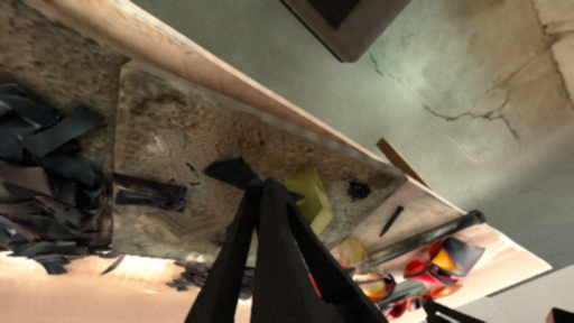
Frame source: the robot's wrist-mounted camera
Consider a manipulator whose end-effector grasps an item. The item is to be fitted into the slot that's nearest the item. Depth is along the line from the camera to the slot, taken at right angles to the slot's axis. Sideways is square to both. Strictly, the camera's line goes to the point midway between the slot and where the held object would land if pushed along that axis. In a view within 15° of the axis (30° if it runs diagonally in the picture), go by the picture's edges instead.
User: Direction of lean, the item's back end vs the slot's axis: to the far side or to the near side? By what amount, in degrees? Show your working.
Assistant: If it were straight, the item would be seen about 20° from end-on
It's seen about 37° from end-on
Its back end leans 37 - 20 = 17° to the far side, so its leading end points to the near side
So: far side, 17°
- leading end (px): x=293, y=203
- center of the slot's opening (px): x=295, y=204
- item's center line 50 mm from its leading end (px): x=235, y=172
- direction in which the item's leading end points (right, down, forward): [0.56, 0.43, 0.71]
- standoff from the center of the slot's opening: 3.4 mm
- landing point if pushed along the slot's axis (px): x=294, y=203
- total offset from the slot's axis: 0.4 mm
